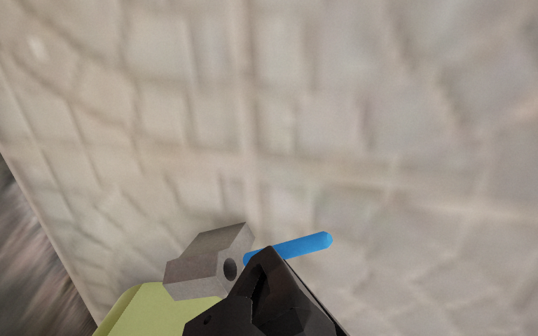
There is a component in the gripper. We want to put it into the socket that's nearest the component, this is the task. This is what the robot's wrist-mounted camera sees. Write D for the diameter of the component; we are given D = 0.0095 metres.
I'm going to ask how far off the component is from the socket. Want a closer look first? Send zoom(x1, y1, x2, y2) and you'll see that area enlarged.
zoom(220, 190, 350, 320)
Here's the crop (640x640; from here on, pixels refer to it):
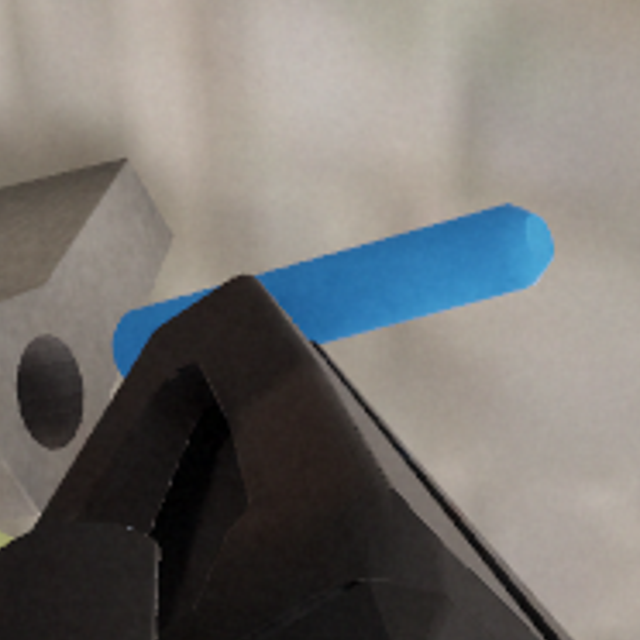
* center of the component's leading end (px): (136, 351)
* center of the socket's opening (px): (51, 391)
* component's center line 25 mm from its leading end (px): (298, 306)
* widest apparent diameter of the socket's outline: 115 px
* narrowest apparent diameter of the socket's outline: 66 px
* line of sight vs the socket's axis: 54°
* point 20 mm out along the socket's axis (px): (189, 368)
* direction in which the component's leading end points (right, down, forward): [-0.75, 0.35, 0.56]
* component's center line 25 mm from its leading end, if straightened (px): (320, 319)
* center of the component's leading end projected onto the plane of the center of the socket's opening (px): (47, 367)

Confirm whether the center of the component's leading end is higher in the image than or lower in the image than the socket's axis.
higher

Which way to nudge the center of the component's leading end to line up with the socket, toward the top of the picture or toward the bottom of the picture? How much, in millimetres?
down, 3 mm

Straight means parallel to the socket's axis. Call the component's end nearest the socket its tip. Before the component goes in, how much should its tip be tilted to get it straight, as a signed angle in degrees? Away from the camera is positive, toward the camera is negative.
-9°

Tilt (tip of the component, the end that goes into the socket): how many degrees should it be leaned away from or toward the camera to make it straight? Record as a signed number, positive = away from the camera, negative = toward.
-9°

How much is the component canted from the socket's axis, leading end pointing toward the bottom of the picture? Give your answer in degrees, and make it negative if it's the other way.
4
